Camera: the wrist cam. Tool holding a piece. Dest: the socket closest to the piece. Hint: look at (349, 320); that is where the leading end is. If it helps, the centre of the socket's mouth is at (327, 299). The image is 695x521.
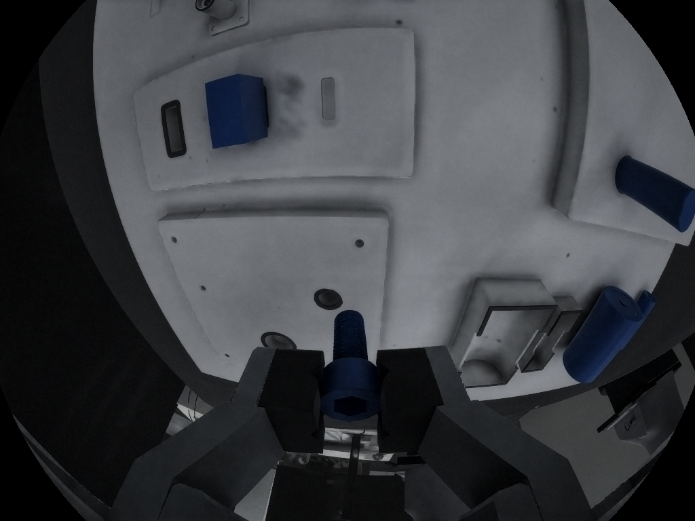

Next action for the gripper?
Tilt the piece's back end 5.3 degrees to the left and 10.3 degrees further from the camera, pivoting on its leading end. Move the piece 8.6 mm to the left and 25.2 mm further from the camera. Then push it straight in.
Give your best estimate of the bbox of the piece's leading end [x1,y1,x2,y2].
[334, 308, 363, 331]
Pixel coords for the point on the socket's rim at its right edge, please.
(337, 302)
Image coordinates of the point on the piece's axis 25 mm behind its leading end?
(350, 392)
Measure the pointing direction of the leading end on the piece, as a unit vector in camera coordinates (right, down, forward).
[-0.01, -0.40, 0.91]
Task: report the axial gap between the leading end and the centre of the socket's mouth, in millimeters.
33.4 mm
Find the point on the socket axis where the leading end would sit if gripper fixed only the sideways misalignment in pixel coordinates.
(311, 361)
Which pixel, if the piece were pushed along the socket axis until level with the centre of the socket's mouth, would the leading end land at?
(358, 257)
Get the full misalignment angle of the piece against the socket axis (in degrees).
11.5 degrees
